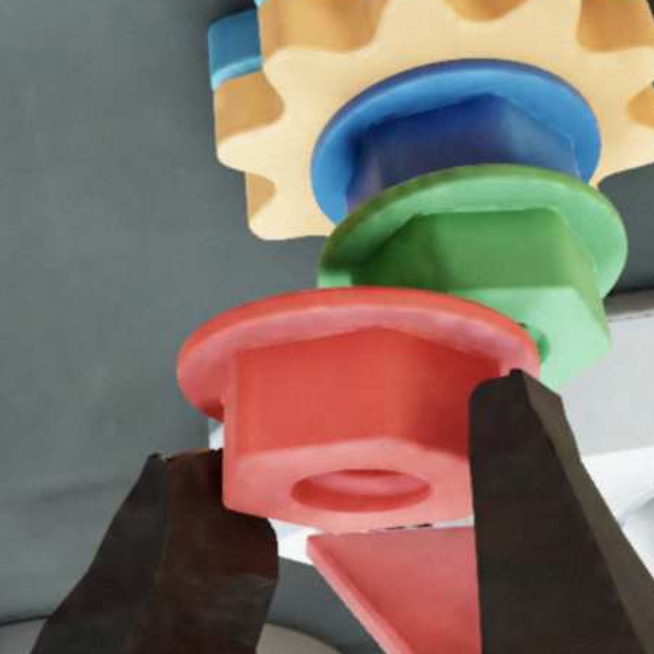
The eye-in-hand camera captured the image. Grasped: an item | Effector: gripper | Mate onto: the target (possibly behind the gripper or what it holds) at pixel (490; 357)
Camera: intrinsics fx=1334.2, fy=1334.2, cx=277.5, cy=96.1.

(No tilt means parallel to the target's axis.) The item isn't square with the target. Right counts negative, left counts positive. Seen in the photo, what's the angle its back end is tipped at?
6°

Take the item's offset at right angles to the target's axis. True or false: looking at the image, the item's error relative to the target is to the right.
False

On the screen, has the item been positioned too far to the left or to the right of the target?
It has been positioned too far to the left.

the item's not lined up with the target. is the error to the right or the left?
to the left

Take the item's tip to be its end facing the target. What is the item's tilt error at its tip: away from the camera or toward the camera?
The tip is off by 7° toward the camera.

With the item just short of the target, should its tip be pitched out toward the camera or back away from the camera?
Back away from the camera

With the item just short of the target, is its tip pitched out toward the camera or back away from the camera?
Out toward the camera

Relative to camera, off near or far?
Near
